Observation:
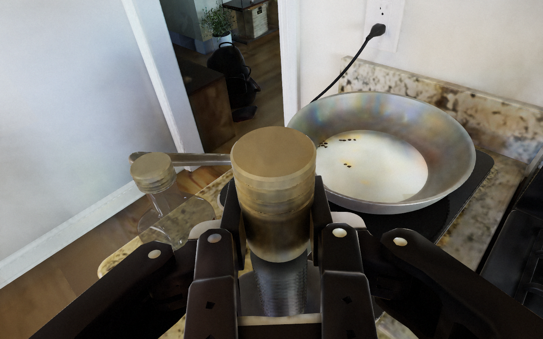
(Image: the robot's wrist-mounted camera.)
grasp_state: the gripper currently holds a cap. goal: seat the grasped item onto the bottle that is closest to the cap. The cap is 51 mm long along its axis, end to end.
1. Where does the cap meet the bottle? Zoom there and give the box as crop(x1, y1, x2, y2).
crop(170, 110, 370, 310)
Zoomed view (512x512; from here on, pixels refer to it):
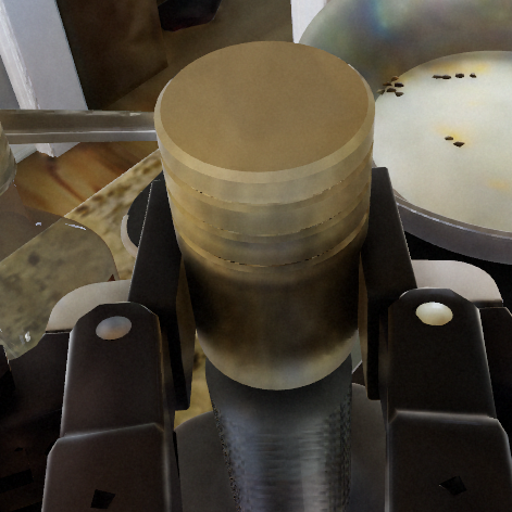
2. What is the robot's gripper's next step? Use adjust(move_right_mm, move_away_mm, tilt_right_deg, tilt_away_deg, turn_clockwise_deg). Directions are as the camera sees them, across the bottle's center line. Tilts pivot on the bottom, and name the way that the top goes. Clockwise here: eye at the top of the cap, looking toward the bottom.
adjust(-0.8, -0.4, -1, -1, 0)
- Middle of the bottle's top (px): (278, 362)
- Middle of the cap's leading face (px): (277, 317)
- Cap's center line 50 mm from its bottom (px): (264, 106)
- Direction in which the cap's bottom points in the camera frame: [0.05, 0.74, 0.67]
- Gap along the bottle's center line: 14.7 mm
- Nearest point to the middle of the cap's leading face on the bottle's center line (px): (273, 319)
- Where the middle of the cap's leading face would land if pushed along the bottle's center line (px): (282, 360)
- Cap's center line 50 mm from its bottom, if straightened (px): (256, 109)
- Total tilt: 1 degree
